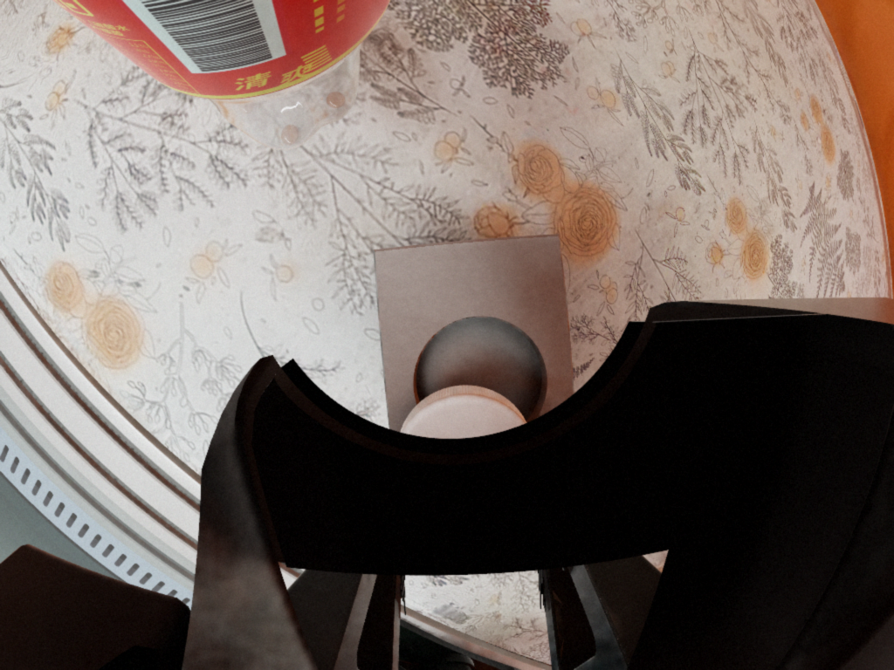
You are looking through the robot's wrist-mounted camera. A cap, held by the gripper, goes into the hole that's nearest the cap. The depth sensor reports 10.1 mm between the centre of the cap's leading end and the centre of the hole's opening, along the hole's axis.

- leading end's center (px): (465,451)
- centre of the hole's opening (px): (480,383)
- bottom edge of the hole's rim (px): (480,449)
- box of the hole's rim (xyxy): [413, 316, 547, 448]
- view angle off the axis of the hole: 7°
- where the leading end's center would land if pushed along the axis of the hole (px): (464,442)
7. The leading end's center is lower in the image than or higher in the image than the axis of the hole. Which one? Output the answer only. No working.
lower
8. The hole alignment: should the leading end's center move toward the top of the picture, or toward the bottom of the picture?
up
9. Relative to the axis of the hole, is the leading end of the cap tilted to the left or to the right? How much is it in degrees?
0°
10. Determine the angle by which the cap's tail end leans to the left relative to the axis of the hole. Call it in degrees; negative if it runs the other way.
0
